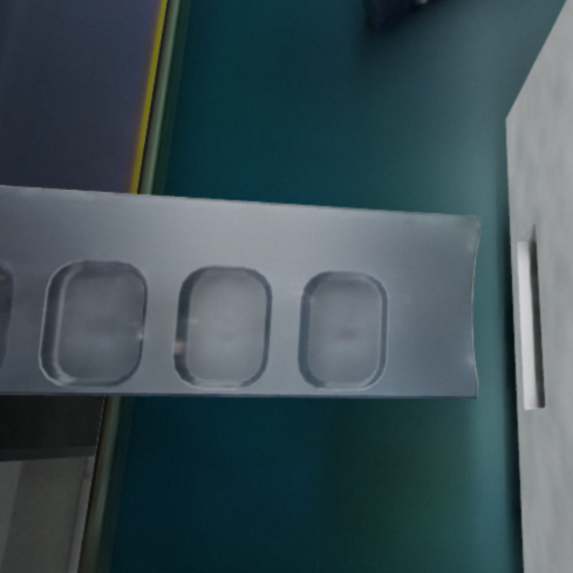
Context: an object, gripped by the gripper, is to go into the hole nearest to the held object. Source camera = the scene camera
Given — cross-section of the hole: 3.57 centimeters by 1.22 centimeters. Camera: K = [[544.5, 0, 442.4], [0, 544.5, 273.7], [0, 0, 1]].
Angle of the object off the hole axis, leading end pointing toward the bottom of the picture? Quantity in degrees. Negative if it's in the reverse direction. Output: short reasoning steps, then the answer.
Leading end at (474, 307)
50 mm back along its center line: (197, 297)
If it were straight, that would be at (197, 298)
The difference has a component of 0.8 px toward the top of the picture
At about 5.68 px/mm, that's 0.8 / 5.68 = 0.1 mm
Its rear end leans asin(0.1 / 50) = 0° that way
=> 0
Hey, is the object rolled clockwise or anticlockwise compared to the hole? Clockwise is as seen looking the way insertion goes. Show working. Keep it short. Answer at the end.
Across its leading end, its midline runs from (472, 396) to (475, 221)
Matched to the hole, that would run from (475, 396) to (472, 225)
So it's rolled about 8° clockwise
=> Clockwise
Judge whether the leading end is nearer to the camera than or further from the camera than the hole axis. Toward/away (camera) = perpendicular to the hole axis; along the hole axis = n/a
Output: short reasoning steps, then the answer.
Leading end at (474, 307), hole at (529, 316)
Gap along the axis ≈ 12.0 mm
Pushed straight in, it lands at (534, 309)
Its miss has a component of 4.6 px nearer to the camera
Scale that way ≈ 1.64 px/mm
Offset = 4.6 / 1.64 = 2.8 mm
=> Nearer
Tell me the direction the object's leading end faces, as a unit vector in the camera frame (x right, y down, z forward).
[0.99, 0.04, 0.16]
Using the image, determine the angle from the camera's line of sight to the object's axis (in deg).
77°
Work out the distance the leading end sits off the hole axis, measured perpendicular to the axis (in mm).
3.2 mm
